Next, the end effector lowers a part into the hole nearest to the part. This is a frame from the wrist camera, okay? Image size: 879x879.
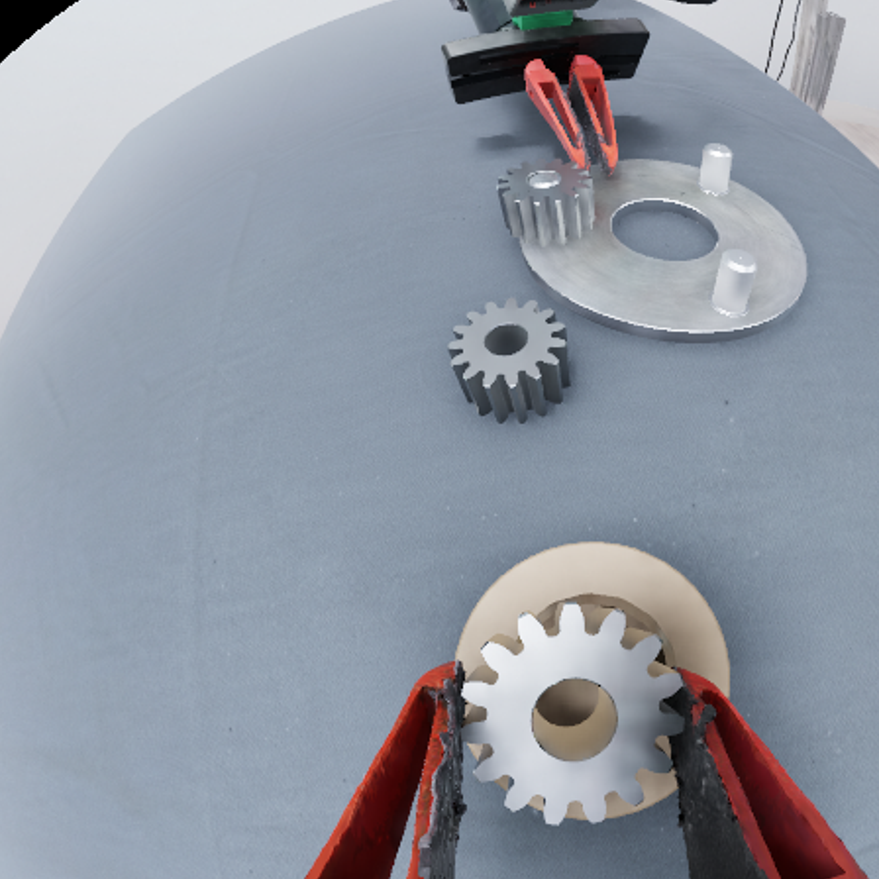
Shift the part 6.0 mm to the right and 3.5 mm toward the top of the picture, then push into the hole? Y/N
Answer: No. Tilt the part's upper end 6° to the left and 10° toward the top of the picture, pivoting on its lower end. Then make that move, and slide it straight in.
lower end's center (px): [566, 694]
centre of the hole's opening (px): [591, 679]
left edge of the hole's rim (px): [504, 681]
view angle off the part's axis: 11°
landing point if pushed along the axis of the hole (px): [567, 694]
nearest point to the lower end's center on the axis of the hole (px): [592, 678]
